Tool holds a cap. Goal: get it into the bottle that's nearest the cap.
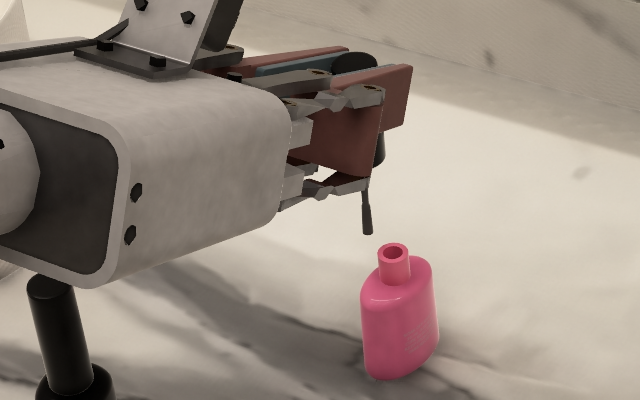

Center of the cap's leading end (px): [368, 231]
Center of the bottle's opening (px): [392, 252]
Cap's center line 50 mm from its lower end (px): [358, 117]
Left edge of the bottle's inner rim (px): [382, 253]
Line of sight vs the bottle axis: 50°
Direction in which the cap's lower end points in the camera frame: [0.08, 0.79, 0.61]
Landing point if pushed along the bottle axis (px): [369, 248]
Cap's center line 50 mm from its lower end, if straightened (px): [356, 118]
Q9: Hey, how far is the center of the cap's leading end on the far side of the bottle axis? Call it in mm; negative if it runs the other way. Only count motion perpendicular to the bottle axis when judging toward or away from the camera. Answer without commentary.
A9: 3.6
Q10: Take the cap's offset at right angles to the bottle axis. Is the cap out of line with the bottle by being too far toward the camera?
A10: No
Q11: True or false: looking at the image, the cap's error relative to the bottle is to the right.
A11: False
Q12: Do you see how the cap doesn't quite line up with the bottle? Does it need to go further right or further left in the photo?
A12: It needs to go further right.
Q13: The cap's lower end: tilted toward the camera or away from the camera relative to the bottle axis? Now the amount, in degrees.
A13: Toward, 1°
